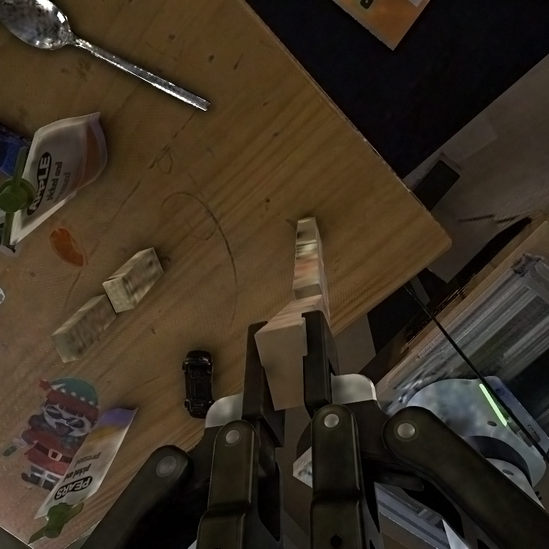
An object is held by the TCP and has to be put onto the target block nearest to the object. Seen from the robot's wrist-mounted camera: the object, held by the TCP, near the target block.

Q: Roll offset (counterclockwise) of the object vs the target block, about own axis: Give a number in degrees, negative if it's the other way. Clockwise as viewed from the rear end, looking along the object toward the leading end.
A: 0
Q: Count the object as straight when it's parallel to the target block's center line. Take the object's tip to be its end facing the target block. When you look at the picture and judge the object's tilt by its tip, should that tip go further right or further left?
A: The tip should go further left.
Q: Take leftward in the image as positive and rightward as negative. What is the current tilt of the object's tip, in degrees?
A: -6°
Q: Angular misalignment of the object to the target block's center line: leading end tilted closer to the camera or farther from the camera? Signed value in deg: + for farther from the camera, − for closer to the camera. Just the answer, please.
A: +18
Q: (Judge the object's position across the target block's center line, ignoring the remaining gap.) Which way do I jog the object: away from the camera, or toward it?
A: away
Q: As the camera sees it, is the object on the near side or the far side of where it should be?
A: the near side
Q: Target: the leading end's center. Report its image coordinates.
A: [312, 323]
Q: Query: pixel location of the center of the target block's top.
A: [311, 306]
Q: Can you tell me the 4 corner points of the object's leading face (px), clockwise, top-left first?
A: [290, 301], [321, 293], [334, 346], [303, 352]
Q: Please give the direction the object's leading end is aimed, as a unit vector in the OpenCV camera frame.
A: [0.18, -0.07, 0.98]
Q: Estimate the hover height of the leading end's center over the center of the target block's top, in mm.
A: 35
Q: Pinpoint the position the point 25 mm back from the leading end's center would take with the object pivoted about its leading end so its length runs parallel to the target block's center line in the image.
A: [312, 351]
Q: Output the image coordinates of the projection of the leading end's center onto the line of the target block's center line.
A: [311, 339]
